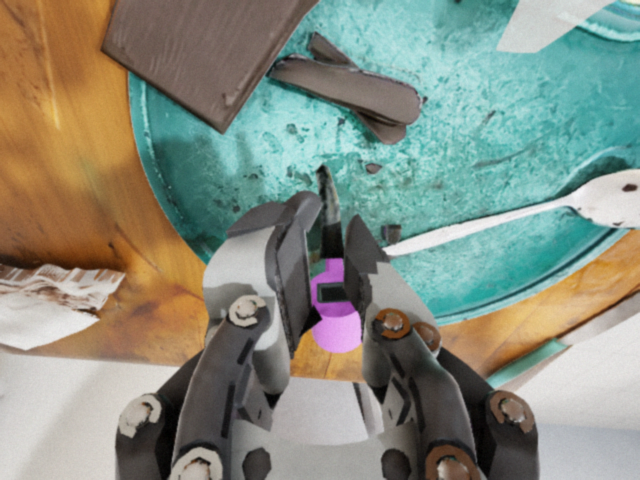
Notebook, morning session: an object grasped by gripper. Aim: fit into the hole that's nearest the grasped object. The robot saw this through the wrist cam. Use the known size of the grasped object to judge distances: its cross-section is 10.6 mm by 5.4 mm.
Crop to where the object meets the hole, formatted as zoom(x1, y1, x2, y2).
zoom(230, 190, 420, 380)
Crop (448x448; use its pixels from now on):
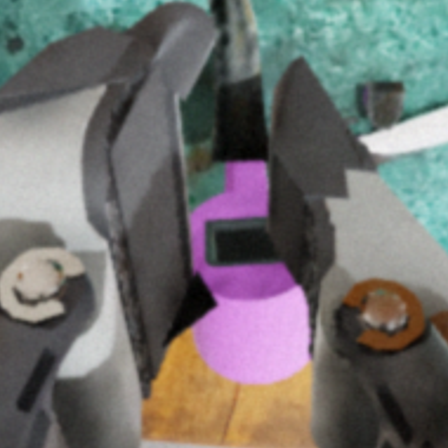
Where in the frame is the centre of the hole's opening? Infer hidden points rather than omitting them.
(249, 240)
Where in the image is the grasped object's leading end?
(240, 158)
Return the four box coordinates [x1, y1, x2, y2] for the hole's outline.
[212, 219, 288, 262]
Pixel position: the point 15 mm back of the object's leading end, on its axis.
(234, 83)
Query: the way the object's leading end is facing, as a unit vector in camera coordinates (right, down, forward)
[0.09, 0.86, 0.50]
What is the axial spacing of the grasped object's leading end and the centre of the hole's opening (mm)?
27
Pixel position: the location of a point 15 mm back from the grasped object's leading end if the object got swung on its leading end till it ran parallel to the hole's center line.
(235, 93)
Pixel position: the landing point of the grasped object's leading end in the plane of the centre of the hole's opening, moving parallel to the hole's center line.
(249, 254)
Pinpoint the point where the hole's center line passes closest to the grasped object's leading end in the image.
(241, 144)
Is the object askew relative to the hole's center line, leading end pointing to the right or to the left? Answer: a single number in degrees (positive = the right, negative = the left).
0
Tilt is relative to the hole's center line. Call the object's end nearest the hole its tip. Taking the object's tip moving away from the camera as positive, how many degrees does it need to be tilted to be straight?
11°
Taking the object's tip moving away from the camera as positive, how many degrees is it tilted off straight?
-11°
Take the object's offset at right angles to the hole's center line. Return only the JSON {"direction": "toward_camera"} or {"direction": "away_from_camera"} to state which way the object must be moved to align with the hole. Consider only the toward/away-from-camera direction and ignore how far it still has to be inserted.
{"direction": "away_from_camera"}
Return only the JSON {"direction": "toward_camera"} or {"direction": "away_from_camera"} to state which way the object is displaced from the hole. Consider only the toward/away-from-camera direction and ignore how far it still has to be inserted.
{"direction": "toward_camera"}
